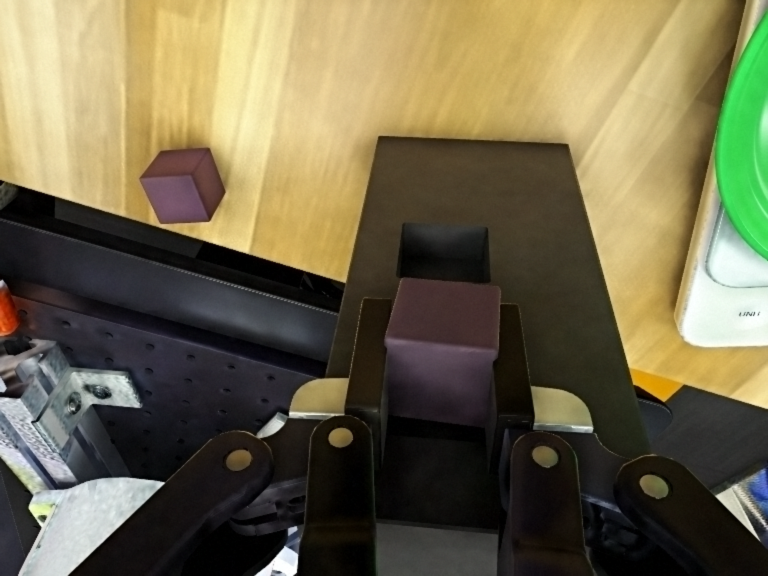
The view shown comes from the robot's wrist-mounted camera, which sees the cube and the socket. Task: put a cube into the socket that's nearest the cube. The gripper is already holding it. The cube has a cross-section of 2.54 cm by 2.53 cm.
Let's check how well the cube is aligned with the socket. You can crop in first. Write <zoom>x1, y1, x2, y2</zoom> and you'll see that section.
<zoom>320, 310, 570, 560</zoom>
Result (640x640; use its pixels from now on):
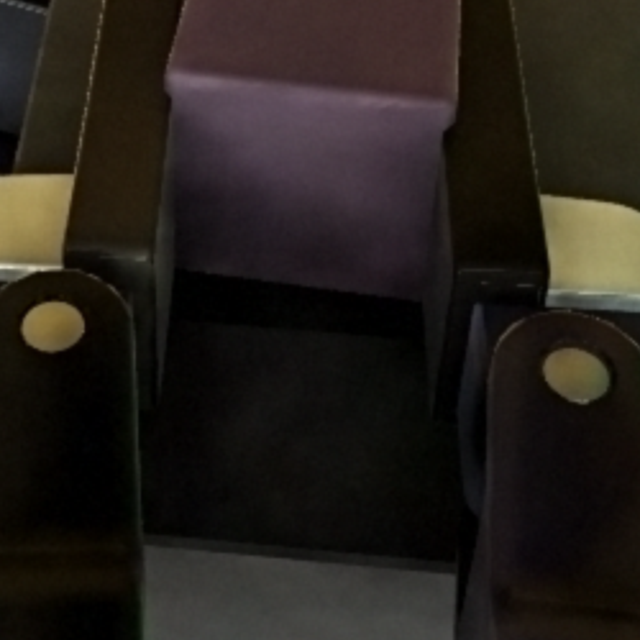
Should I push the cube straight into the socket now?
No. Tilt the cube's tail end 6.8 degrees towards the camera, pivoting on its leading end. Roll it 4.7 degrees counterclockwise, as seen from its tail end. Then slide it straight in.
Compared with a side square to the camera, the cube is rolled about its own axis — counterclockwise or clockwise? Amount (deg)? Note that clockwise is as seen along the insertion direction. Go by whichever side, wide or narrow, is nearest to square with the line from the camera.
3.1 degrees clockwise
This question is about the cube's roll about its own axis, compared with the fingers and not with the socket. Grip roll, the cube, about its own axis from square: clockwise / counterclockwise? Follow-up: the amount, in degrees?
6.1 degrees clockwise
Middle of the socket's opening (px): (303, 203)
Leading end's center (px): (308, 195)
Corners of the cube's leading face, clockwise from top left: (205, 100), (437, 127), (428, 307), (164, 271)
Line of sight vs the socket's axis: 37.8 degrees
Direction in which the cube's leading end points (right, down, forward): [0.01, 0.81, 0.58]
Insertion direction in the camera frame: [0.01, 0.74, 0.68]
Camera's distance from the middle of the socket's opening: 15.7 cm
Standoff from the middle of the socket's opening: 0.18 cm
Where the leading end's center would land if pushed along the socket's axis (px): (307, 206)
